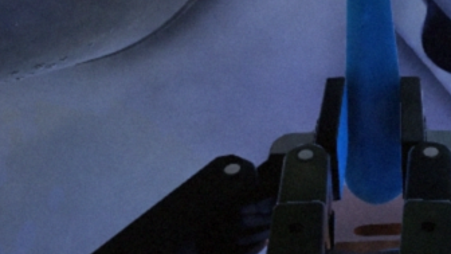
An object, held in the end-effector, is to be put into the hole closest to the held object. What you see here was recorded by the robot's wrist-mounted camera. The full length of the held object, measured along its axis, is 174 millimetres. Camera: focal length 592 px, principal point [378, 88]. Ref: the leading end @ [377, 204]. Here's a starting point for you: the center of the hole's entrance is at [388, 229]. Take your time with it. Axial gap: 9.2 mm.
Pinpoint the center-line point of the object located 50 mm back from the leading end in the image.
[371, 65]
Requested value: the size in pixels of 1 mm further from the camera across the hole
1.1
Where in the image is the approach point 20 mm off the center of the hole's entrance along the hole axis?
[384, 175]
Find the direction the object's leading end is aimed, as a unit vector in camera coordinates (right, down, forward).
[0.04, 0.97, 0.24]
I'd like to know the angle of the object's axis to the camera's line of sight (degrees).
65°
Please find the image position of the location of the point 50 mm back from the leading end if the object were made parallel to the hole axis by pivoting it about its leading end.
[368, 63]
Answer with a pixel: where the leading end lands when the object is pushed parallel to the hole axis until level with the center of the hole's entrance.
[379, 229]
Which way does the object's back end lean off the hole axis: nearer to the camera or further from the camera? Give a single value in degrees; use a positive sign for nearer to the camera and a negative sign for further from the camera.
4
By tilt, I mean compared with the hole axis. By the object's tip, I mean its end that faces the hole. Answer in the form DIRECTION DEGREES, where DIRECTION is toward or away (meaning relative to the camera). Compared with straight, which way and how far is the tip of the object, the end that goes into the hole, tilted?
away 4
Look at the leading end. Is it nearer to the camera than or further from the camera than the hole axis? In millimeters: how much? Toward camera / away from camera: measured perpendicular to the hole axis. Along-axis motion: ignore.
Further, 0.6 mm
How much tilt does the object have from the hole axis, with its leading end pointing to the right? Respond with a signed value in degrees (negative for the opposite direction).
-1
